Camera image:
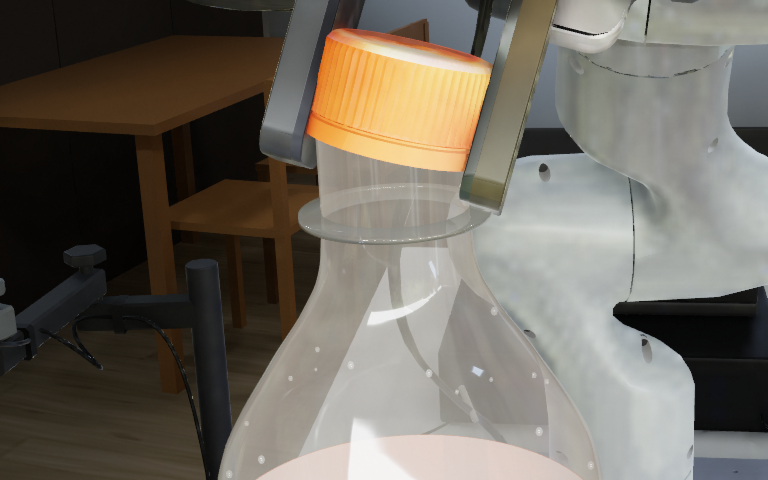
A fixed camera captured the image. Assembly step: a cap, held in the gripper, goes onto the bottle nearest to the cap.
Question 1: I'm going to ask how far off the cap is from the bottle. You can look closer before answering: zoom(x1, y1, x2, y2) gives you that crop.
zoom(240, 0, 580, 340)
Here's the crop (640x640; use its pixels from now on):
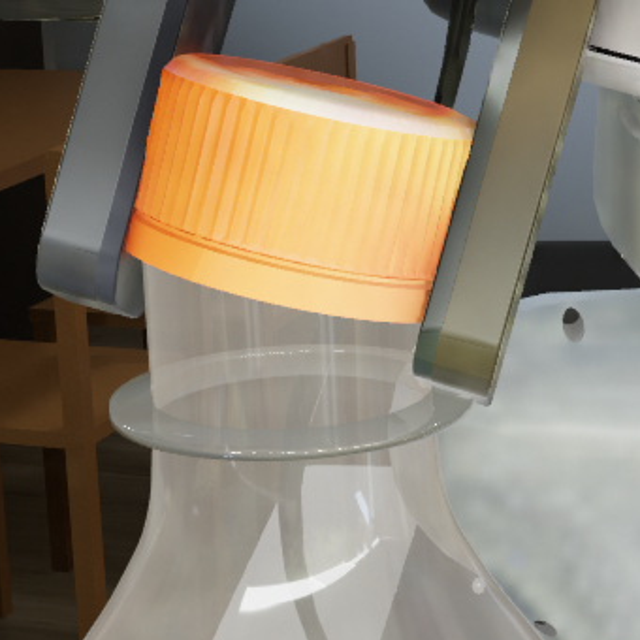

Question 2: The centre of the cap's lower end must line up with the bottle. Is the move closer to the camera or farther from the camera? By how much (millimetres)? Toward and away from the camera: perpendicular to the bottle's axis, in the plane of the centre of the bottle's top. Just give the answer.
farther, 0.4 mm

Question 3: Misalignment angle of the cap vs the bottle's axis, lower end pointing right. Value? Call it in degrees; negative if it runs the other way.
-15

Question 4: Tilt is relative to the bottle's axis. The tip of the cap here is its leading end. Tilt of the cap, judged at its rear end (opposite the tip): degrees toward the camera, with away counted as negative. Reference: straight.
-4°

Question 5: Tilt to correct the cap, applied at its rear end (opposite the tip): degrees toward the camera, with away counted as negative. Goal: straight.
4°
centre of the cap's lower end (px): [284, 275]
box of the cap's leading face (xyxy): [120, 232, 446, 322]
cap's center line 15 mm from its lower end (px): [321, 109]
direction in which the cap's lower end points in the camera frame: [-0.21, 0.95, 0.24]
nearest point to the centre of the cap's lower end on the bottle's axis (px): [286, 274]
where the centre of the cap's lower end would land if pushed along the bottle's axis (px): [289, 389]
